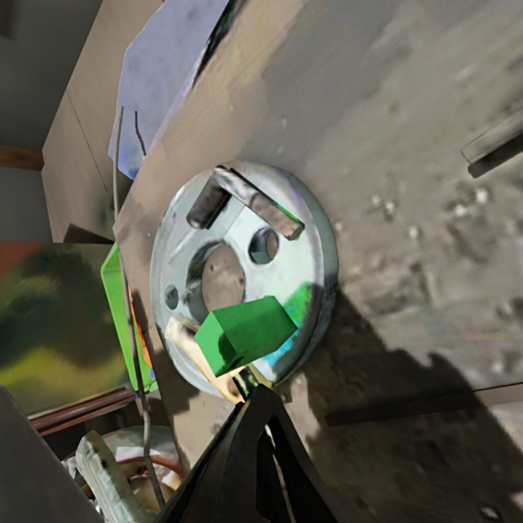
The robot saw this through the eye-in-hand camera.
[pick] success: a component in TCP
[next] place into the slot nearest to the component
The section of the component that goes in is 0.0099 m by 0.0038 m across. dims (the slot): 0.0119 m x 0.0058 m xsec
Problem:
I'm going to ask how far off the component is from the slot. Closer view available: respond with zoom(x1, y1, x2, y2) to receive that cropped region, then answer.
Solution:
zoom(170, 320, 270, 420)
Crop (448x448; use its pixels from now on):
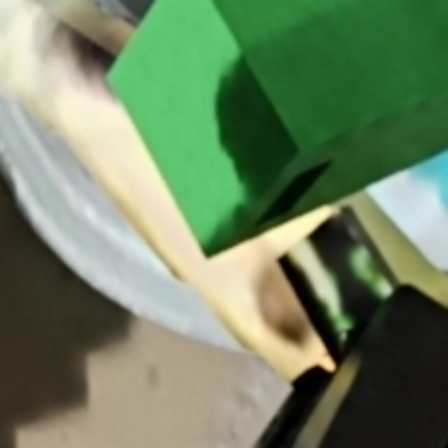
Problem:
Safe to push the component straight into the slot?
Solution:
No. Roll the component 28° anticlockwise, as seen from its rear end. Then push it straight in.
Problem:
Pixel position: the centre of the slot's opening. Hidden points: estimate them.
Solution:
(292, 194)
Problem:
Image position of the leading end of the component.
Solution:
(312, 231)
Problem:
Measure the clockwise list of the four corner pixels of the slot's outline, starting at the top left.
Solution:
(296, 174), (335, 157), (288, 212), (250, 229)
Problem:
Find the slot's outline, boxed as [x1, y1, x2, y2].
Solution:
[250, 157, 335, 229]
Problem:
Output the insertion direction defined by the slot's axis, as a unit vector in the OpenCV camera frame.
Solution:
[-0.54, -0.72, 0.43]
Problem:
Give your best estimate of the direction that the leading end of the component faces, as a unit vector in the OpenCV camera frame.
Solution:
[-0.55, -0.72, 0.43]
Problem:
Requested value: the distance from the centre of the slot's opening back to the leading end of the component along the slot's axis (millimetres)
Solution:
4 mm
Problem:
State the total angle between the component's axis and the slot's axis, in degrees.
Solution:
0°
